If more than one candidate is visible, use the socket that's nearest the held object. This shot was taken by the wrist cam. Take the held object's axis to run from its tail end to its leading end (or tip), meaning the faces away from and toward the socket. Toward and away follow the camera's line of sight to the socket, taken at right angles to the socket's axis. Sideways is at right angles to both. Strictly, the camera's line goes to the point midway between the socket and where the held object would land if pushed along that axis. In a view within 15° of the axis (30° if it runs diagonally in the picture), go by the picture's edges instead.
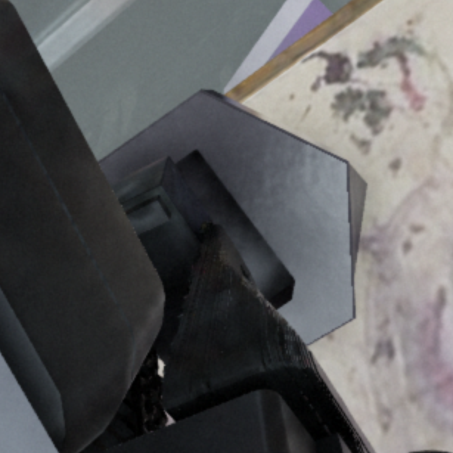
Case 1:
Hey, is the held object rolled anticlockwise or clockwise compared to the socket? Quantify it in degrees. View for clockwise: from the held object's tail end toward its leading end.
8° clockwise

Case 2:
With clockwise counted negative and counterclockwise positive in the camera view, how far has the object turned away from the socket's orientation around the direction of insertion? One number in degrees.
-8°

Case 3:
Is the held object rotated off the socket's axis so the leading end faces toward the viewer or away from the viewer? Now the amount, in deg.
10° toward

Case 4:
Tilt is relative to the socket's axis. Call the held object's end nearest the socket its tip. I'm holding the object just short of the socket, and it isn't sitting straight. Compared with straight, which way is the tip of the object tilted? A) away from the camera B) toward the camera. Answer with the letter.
B

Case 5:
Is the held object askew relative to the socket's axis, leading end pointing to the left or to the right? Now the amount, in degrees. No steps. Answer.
13° left
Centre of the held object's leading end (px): [178, 249]
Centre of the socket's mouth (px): [213, 247]
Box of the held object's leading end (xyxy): [87, 155, 250, 330]
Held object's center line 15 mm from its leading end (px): [173, 278]
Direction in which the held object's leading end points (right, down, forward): [-0.01, -0.39, 0.92]
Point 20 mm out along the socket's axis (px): [203, 269]
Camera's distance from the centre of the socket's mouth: 16.5 cm
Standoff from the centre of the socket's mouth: 8.4 mm
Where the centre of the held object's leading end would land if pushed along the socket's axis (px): [183, 241]
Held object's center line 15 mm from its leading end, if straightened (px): [166, 265]
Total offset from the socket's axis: 10.0 mm
